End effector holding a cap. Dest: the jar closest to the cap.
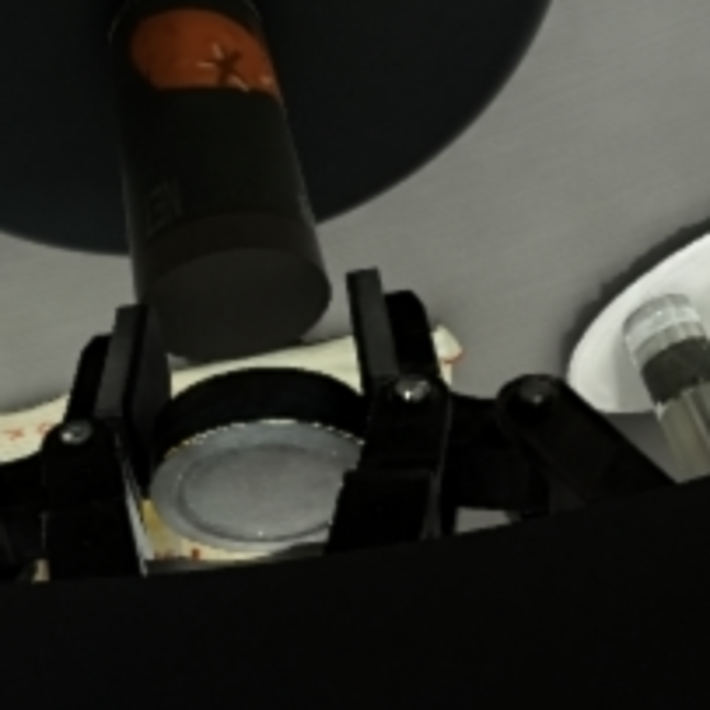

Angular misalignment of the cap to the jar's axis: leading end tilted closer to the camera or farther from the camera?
Farther
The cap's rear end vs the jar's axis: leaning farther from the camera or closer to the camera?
Closer
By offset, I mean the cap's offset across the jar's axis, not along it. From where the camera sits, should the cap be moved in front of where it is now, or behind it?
behind
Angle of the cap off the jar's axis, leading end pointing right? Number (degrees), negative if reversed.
5.9
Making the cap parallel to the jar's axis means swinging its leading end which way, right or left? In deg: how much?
5.9° left
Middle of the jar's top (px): (235, 310)
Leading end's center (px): (263, 437)
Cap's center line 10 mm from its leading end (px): (266, 482)
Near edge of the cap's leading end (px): (252, 367)
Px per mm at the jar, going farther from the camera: 2.7
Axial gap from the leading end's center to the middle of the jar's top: 34.2 mm
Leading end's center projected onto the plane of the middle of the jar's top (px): (235, 289)
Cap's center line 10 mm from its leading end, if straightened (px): (273, 485)
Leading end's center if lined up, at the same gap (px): (262, 455)
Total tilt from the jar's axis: 11.2°
